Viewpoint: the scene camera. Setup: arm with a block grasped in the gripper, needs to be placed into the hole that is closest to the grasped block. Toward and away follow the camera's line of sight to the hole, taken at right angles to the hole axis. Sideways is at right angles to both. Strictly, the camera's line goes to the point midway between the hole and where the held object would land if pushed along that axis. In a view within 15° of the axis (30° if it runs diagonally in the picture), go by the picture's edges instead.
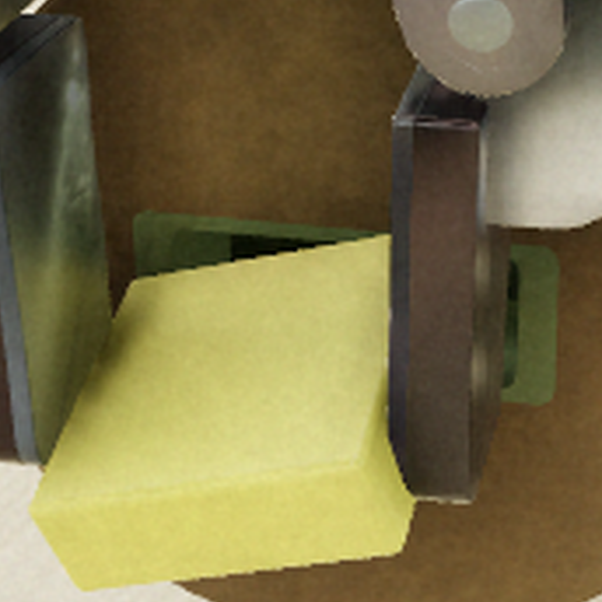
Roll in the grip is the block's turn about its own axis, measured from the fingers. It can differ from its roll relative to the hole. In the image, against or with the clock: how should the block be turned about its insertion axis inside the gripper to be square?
with the clock
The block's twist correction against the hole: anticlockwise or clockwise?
The twist correction is clockwise.
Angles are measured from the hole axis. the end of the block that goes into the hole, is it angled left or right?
left
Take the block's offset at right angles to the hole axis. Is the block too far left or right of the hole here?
left
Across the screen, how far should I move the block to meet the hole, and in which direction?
5 mm to the right
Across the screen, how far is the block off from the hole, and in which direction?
5 mm to the left
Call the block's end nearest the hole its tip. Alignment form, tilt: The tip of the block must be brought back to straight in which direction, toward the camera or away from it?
The tip must be brought back 11° away from the camera.
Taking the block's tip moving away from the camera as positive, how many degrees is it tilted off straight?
-11°
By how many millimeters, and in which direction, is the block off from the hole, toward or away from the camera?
2 mm toward the camera
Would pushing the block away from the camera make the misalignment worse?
No
